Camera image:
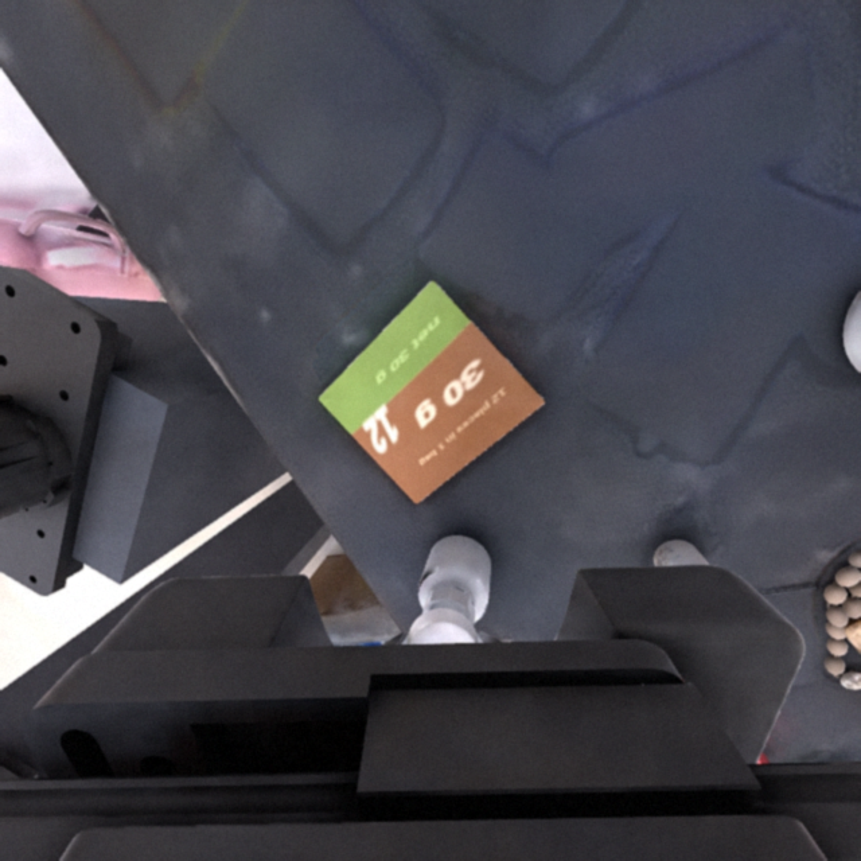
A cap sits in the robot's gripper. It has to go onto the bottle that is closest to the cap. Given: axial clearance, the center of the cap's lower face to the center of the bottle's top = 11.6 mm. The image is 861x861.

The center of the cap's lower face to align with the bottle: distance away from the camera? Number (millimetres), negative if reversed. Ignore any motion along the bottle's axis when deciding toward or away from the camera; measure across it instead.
0.5
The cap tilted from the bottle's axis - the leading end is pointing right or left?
Left
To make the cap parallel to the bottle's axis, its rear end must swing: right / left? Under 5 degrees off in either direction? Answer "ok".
Left
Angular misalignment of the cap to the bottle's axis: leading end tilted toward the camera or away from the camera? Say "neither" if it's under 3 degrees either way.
Away
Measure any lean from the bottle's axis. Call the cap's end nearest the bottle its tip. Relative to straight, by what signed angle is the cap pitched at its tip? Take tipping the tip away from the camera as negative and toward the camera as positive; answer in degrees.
-14°
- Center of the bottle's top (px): (447, 620)
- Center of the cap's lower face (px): (442, 640)
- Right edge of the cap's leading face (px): (477, 647)
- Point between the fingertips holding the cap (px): (439, 642)
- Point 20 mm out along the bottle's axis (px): (439, 659)
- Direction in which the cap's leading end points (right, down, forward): [0.02, -0.04, 1.00]
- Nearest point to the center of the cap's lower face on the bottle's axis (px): (443, 641)
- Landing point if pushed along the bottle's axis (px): (446, 618)
